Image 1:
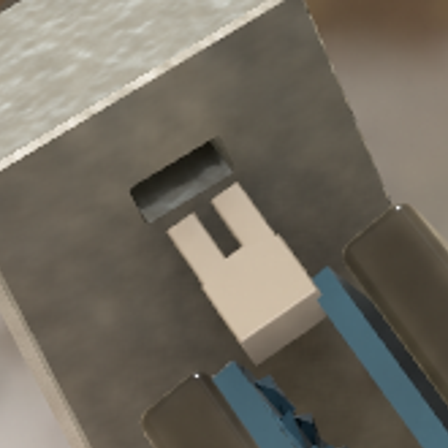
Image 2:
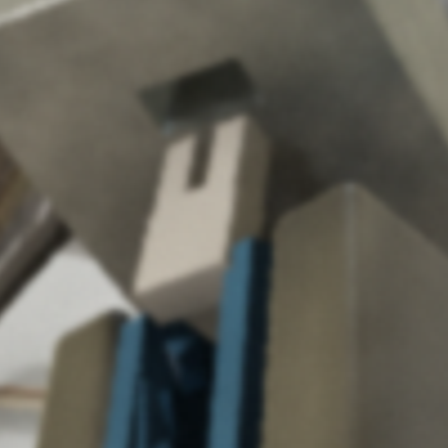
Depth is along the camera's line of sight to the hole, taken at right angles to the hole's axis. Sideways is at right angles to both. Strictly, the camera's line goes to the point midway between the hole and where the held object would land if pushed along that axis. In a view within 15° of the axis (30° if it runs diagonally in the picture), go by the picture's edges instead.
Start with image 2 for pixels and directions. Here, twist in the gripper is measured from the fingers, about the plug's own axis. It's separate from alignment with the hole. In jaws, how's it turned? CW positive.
+8°
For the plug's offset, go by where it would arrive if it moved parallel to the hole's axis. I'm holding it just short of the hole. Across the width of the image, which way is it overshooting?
To the right.
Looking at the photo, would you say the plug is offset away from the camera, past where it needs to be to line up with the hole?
Yes
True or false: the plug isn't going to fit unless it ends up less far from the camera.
True
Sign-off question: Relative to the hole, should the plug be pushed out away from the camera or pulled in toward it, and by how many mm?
In toward the camera, 1.9 mm
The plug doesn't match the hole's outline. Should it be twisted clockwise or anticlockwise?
clockwise
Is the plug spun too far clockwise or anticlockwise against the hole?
anticlockwise
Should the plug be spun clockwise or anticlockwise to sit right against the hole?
clockwise
